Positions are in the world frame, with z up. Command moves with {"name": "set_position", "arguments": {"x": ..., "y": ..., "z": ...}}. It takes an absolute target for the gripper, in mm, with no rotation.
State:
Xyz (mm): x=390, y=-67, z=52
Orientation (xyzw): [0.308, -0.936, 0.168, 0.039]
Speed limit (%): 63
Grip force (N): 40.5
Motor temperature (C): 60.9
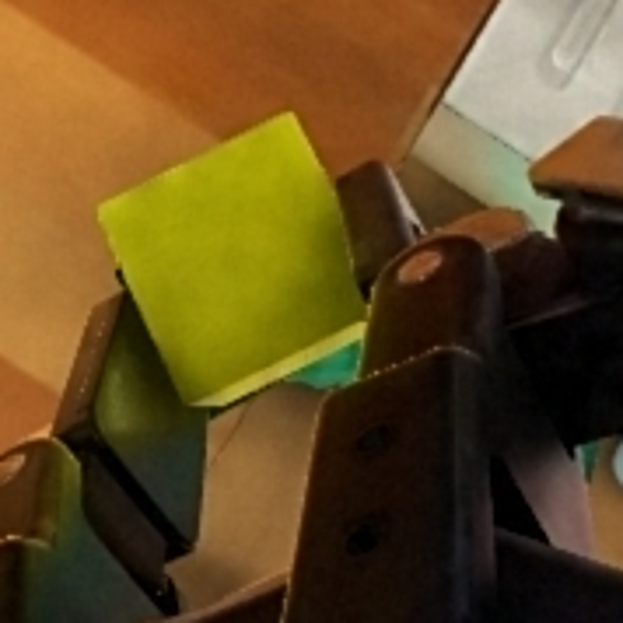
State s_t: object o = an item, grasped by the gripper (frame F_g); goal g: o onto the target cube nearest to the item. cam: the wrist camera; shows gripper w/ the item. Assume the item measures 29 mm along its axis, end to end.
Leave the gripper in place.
{"name": "set_position", "arguments": {"x": 390, "y": -67, "z": 52}}
